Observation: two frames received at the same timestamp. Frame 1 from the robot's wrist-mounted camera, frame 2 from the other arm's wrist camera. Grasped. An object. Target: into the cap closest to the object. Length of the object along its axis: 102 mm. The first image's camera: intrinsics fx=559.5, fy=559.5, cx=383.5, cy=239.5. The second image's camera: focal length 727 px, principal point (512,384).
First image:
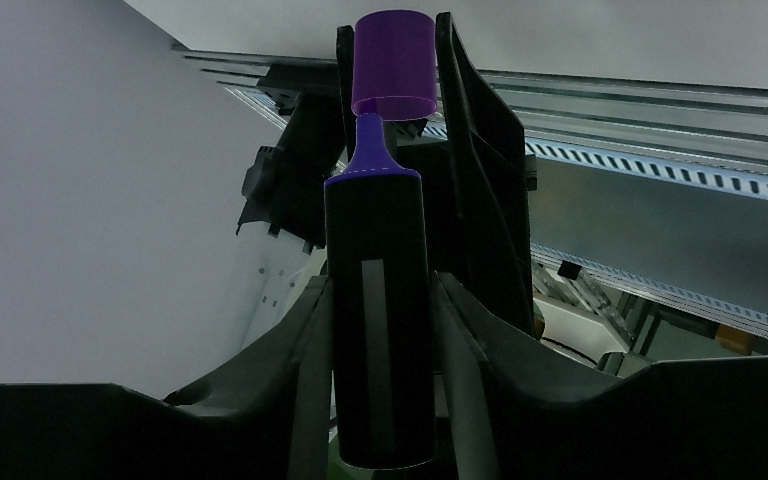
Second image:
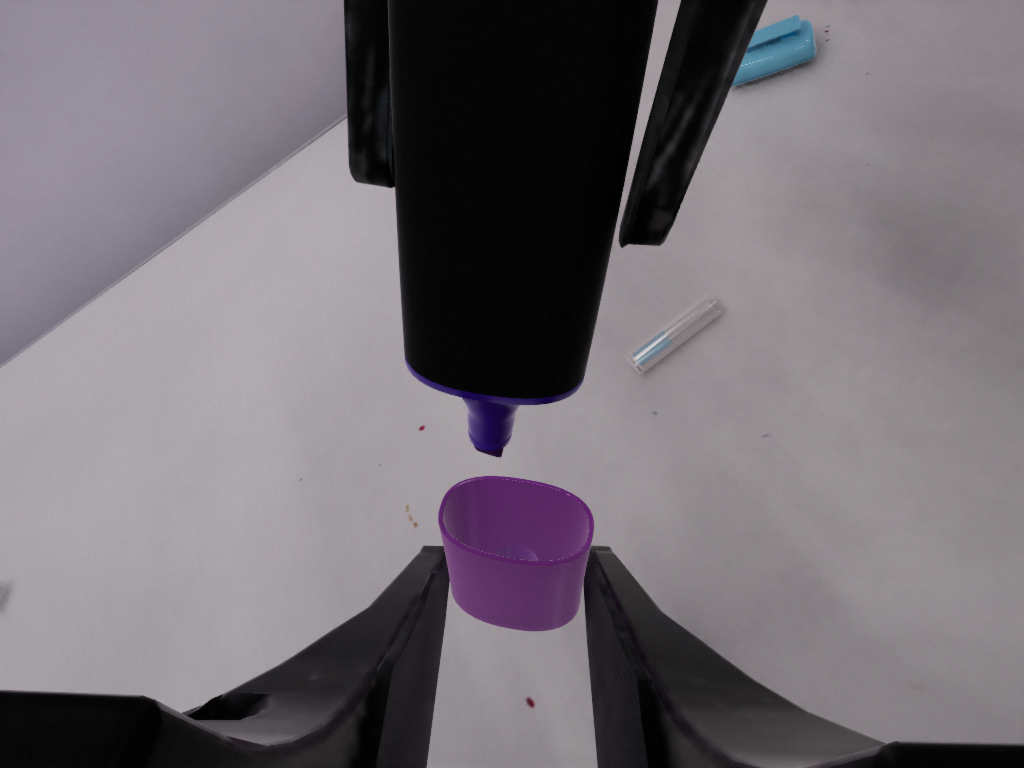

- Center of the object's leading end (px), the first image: (368,99)
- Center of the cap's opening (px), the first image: (394,109)
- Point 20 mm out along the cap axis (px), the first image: (393,168)
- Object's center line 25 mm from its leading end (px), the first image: (372,177)
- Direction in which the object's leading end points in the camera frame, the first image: [-0.06, -0.96, 0.27]
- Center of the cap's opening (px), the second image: (515,518)
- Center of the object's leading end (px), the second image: (489,454)
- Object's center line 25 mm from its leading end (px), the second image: (495,363)
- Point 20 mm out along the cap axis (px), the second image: (515,452)
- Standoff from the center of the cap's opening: 2 mm
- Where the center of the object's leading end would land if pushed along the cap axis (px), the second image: (489,460)
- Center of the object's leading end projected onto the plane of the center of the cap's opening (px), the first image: (368,92)

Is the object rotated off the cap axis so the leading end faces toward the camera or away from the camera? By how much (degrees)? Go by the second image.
0.7° away

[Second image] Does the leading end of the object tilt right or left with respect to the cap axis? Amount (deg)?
4.0° left

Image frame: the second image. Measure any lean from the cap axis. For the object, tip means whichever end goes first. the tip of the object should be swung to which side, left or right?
right

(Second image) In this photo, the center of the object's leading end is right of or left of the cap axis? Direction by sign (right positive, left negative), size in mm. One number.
-4

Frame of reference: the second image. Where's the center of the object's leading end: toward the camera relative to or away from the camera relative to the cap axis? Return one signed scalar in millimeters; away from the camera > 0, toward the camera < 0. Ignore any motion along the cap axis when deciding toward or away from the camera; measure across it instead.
12

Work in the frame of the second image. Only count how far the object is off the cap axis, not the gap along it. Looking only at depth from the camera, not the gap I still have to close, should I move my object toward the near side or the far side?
Toward the near side.
